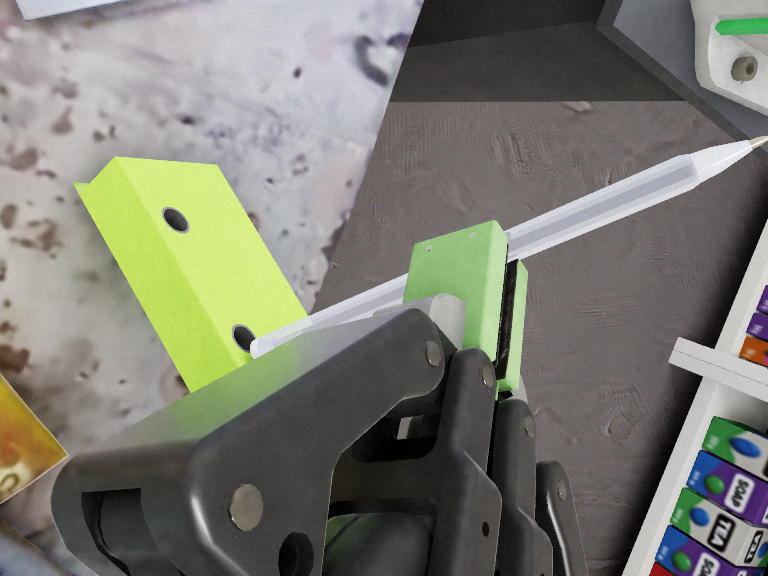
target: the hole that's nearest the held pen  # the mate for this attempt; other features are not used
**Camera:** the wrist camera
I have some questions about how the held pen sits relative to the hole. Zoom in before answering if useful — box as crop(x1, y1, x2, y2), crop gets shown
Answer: crop(210, 260, 350, 400)
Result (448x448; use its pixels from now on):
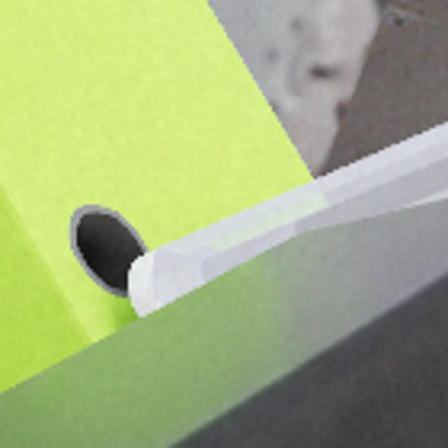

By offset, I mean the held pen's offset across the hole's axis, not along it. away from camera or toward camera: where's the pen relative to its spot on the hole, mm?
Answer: toward camera, 3.7 mm

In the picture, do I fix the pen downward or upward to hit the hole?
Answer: Fix it upward in the picture.

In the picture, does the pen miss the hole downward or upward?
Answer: It misses downward in the picture.

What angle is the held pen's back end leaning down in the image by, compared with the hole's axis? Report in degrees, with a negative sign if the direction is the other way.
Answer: 11

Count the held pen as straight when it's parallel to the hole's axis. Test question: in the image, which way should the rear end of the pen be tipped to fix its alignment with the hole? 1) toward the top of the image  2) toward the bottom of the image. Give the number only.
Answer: 1
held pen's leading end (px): x=152, y=296
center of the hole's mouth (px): x=111, y=251
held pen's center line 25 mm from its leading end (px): x=367, y=206
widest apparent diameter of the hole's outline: 93 px
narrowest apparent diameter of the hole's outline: 55 px
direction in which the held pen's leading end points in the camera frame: [-0.84, 0.36, 0.42]
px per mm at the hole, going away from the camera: 6.5
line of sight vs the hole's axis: 53°
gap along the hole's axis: 3.2 mm
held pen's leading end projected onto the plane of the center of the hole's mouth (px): x=129, y=313
